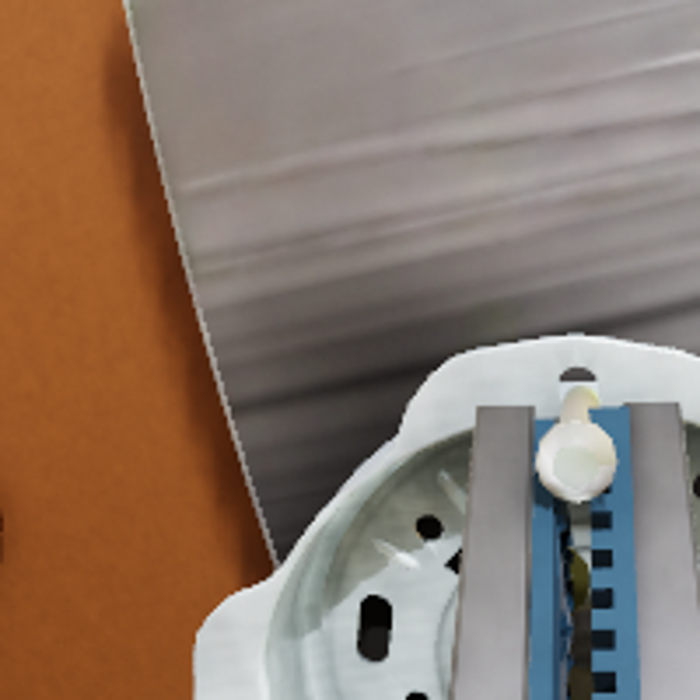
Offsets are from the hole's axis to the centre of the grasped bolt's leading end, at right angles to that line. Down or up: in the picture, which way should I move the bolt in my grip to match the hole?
up

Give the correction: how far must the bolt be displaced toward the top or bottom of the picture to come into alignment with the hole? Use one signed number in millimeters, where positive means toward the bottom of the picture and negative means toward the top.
-1.6 mm

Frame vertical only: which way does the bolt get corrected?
Toward the top
